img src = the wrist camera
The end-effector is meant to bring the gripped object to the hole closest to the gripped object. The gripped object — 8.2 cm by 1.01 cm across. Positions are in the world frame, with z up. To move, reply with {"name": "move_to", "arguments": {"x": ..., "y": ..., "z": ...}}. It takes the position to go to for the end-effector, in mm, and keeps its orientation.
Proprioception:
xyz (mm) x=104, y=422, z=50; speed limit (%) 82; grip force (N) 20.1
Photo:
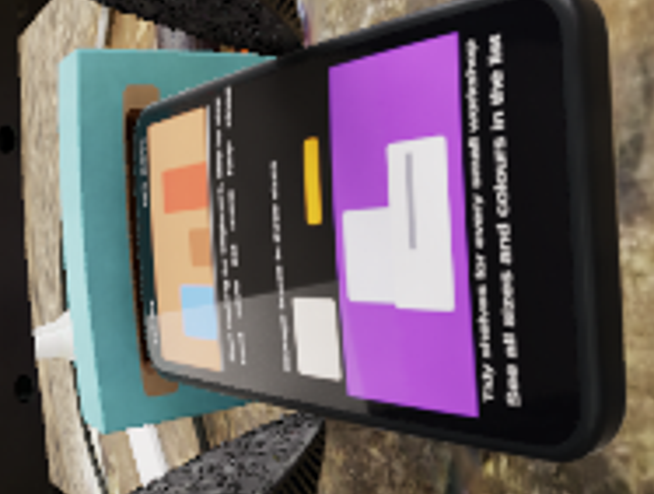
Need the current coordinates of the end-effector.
x=104, y=422, z=50

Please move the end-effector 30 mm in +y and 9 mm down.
{"name": "move_to", "arguments": {"x": 104, "y": 452, "z": 41}}
